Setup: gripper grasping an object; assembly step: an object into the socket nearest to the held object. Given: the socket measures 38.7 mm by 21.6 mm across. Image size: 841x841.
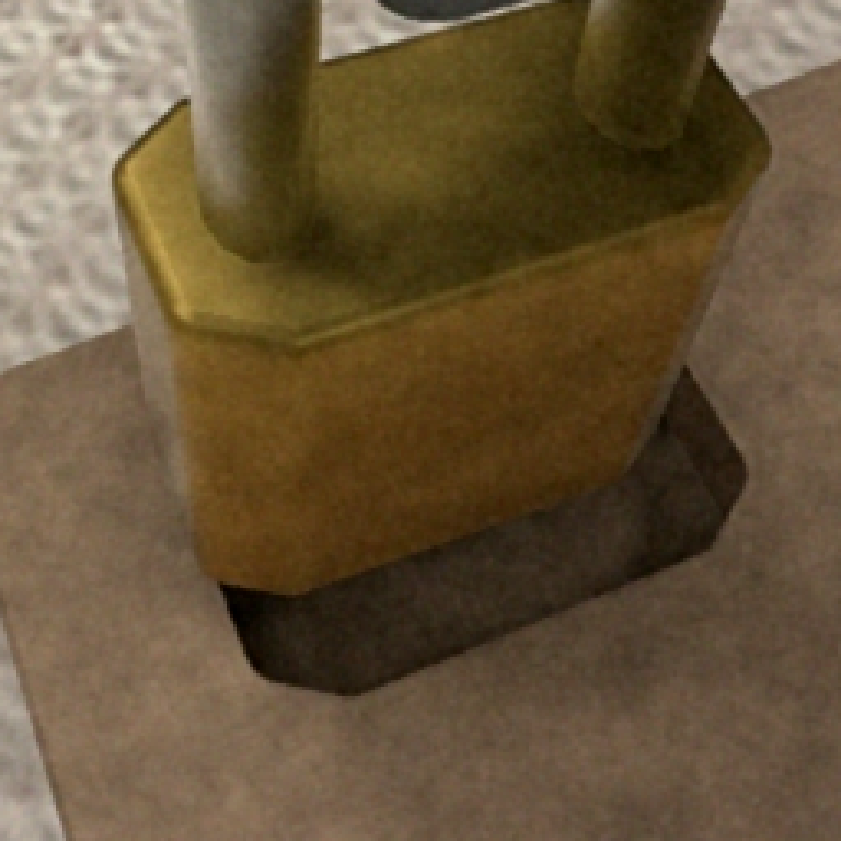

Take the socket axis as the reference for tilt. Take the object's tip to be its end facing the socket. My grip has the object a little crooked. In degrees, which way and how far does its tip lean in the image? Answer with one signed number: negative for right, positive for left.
6°
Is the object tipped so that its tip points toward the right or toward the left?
Its tip points toward the left.
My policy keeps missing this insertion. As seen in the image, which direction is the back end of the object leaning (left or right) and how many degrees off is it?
Right, 6 degrees
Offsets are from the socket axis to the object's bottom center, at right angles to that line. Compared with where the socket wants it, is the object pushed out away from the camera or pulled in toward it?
Pushed out
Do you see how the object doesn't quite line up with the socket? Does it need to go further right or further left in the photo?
It needs to go further right.
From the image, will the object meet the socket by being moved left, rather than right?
No
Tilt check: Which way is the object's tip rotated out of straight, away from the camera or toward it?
The tip is rotated 2° toward the camera.
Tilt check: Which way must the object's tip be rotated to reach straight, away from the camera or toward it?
The tip must be rotated 2° away from the camera.
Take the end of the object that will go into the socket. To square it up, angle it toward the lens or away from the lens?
Away from the lens
